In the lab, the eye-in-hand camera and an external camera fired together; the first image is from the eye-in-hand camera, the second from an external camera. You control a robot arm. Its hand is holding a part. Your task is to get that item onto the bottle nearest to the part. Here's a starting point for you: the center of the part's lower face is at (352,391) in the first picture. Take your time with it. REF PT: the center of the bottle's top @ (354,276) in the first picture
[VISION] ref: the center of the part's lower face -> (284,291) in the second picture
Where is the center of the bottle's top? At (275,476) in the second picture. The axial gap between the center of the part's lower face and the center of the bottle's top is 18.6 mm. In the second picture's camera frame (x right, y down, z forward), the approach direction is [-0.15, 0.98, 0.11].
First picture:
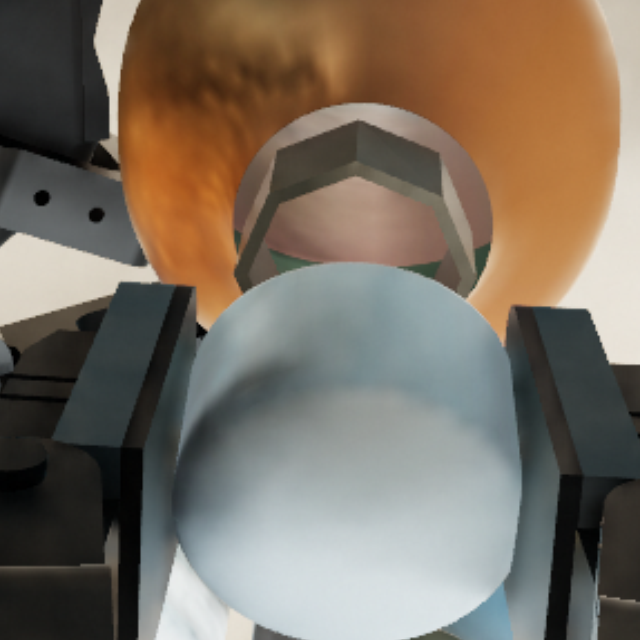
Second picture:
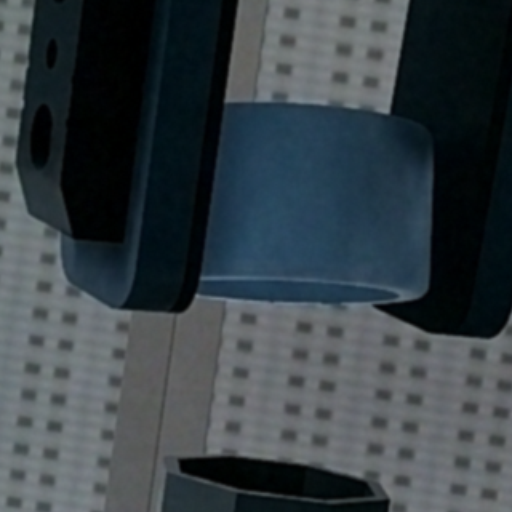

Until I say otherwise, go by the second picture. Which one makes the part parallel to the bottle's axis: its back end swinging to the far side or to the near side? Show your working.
If it were straight, the part would be seen about 85° from end-on
It's seen about 95° from end-on
Its back end leans 95 - 85 = 10° to the far side, so its leading end points to the near side
=> near side

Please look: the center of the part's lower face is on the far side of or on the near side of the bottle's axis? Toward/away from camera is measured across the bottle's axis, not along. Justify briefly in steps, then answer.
The second picture: leading end at (284,291), bottle at (275,476)
The first picture: leading end at (352,391), bottle at (354,276)
Let g be the gap along the axis, d the offset away from the second picture's camera, and s the offset to the right in the second picture
s ≈ -1.8 mm
In the second picture it looks 18.8 mm out along the axis: 0.99 g + 0.17 d = 18.8
In the first picture it looks 10.4 mm out along the axis: 0.39 g + 0.83 d - 0.4 s = 10.4
Solving: g = 18.5 mm, d = 3.0 mm
=> far side

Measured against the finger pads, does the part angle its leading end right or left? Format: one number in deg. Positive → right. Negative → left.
0

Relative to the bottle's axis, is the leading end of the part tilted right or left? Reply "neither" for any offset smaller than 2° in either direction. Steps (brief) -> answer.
Leading end at (284,291)
10 mm back along its center line: (288,194)
If it were straight, that would be at (298,194)
The difference has a component of 10.1 px left
At about 9.82 px/mm, that's 10.1 / 9.82 = 1.0 mm
Its back end leans asin(1.0 / 10) = 6° that way, so its leading end points right
=> right

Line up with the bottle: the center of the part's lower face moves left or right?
right

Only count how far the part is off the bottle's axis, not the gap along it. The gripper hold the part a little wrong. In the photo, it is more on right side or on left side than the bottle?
Left side

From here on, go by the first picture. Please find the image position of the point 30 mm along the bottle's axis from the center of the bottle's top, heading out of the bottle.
(347,415)

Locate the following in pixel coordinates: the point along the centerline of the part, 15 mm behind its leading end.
(349,505)

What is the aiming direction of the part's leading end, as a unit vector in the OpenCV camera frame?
[0.04, -0.50, 0.86]

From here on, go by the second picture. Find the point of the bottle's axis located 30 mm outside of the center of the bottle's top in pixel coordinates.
(318,184)

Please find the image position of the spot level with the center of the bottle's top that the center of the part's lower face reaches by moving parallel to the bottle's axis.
(258,469)

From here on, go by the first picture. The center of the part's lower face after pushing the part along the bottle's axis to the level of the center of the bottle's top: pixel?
(356,308)
